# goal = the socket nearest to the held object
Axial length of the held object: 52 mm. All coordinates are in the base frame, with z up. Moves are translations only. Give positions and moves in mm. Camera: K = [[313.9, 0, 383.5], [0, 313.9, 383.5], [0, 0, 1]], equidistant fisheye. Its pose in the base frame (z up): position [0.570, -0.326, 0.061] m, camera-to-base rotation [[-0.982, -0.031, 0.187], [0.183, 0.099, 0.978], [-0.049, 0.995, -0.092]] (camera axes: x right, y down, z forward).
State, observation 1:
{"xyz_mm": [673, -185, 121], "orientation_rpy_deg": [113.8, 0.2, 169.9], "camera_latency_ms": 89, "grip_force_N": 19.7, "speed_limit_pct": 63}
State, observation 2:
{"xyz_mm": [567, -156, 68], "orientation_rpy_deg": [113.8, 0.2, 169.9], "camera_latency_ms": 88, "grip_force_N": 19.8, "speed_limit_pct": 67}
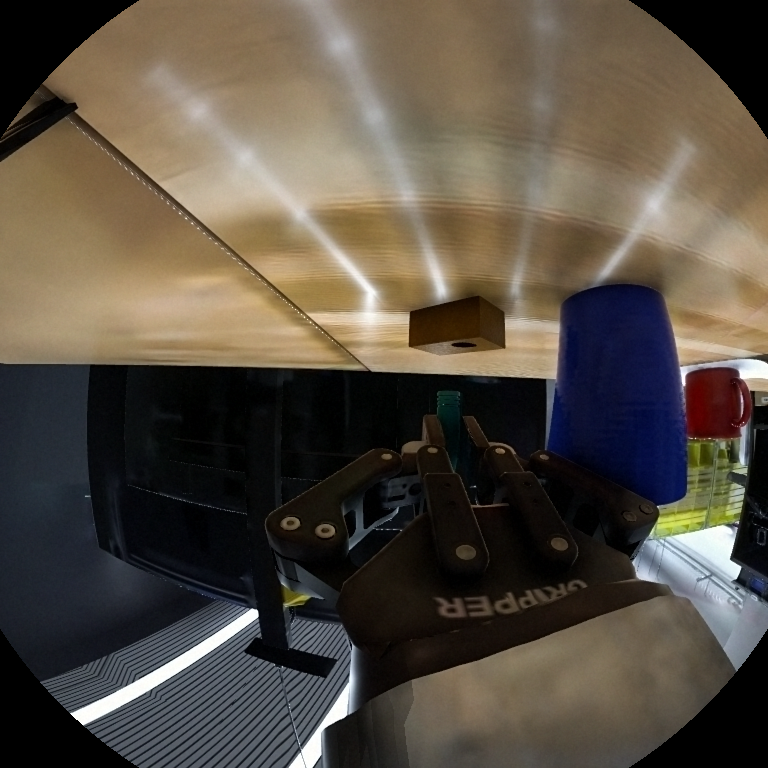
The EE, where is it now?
[567, -156, 68]
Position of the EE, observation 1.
[673, -185, 121]
